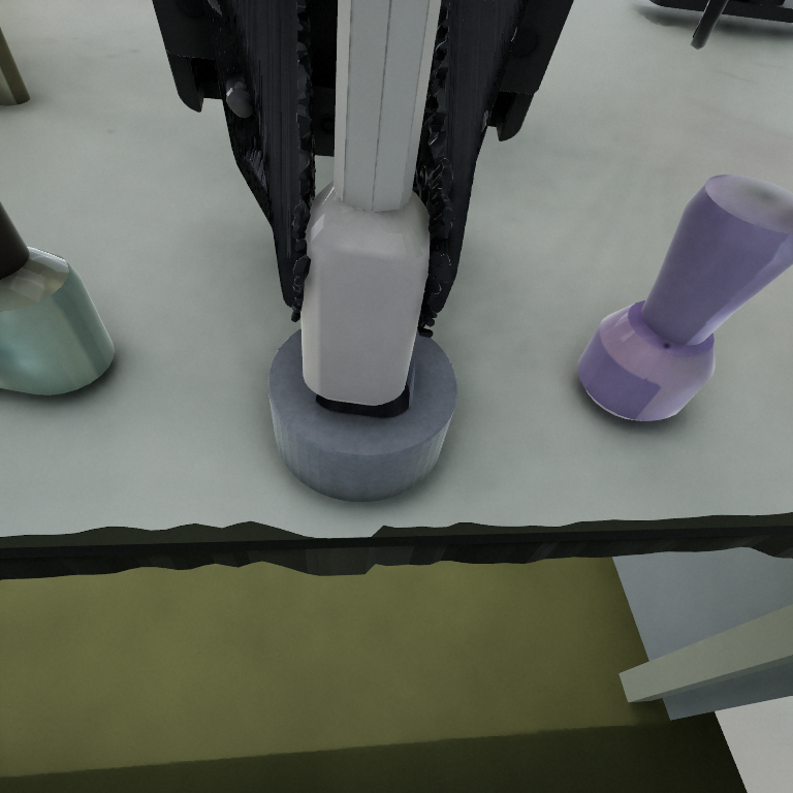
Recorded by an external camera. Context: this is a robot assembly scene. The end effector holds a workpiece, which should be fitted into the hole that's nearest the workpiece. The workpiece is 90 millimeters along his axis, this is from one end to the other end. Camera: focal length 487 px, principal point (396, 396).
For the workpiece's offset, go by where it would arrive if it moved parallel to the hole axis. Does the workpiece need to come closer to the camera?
No.
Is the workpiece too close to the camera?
Yes.
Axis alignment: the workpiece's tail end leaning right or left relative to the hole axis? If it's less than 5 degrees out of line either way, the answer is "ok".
ok
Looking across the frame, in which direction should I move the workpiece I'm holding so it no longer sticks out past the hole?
To the right.
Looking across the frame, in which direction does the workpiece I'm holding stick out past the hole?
To the left.
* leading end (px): (356, 370)
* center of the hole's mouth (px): (364, 375)
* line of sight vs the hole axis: 41 degrees
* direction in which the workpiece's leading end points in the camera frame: [-0.12, 0.63, 0.77]
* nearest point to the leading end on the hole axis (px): (365, 364)
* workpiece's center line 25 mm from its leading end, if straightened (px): (362, 280)
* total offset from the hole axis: 3 mm
